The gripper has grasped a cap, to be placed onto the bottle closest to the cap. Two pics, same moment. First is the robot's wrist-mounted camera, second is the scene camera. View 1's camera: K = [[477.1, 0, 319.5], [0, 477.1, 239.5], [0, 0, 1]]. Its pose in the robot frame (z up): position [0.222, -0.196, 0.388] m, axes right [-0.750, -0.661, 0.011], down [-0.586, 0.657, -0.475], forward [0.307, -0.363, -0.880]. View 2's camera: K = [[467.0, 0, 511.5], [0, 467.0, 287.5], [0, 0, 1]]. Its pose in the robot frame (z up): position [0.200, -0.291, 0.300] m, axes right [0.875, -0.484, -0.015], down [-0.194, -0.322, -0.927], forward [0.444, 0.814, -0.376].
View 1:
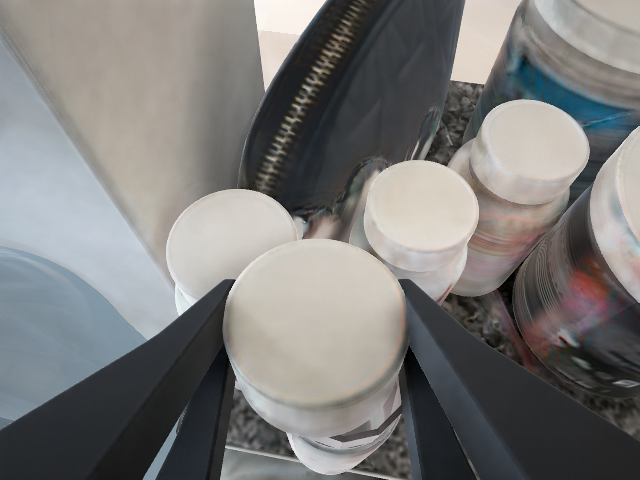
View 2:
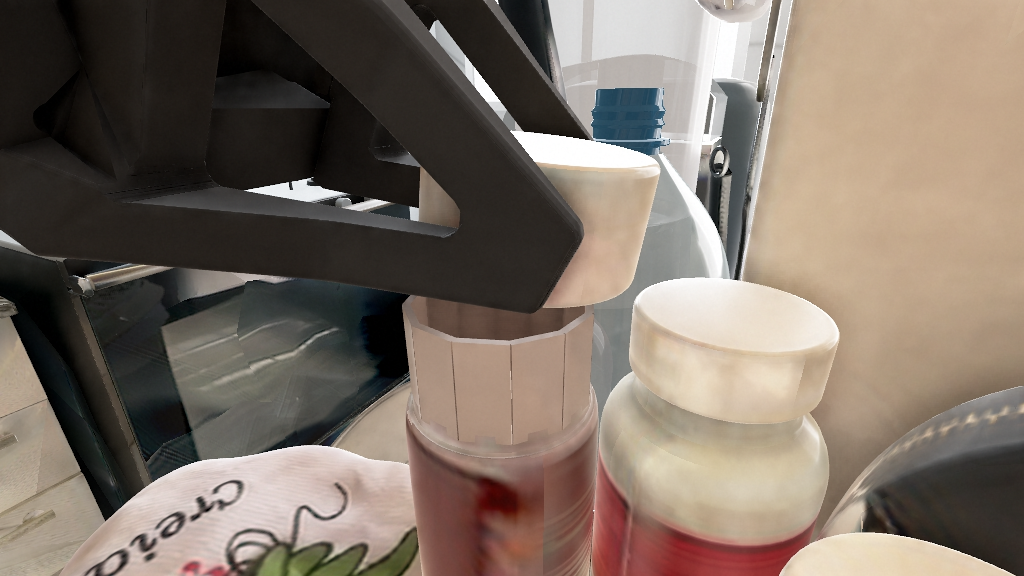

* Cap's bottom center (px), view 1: (317, 354)
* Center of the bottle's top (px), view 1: (345, 369)
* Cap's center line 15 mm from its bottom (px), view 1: (316, 327)
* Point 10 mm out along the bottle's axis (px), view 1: (348, 358)
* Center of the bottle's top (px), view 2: (499, 298)
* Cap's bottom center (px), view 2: (524, 263)
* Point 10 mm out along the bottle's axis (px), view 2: (497, 245)
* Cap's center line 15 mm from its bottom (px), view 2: (535, 183)
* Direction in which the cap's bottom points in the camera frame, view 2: [-0.11, 0.91, 0.41]
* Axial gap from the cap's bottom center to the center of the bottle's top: 4.6 mm
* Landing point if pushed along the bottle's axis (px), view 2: (525, 285)
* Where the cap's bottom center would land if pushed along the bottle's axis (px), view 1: (316, 359)
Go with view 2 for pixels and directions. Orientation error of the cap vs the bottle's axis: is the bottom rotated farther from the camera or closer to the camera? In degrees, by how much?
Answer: 2° farther
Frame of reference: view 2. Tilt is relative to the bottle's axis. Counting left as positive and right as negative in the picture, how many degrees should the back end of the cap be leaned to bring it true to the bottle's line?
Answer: 7°
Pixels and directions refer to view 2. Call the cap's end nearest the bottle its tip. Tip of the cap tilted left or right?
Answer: Left
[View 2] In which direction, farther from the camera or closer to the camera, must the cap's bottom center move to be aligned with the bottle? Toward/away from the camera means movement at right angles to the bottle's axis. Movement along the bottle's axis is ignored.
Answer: Closer
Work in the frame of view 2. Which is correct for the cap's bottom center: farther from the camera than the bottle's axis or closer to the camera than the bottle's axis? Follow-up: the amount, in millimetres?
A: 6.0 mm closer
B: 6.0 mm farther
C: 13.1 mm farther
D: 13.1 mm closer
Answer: B
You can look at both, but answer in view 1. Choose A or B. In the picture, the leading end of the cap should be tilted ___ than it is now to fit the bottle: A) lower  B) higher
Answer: B
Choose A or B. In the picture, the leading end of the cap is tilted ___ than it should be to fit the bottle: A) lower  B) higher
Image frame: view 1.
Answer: A
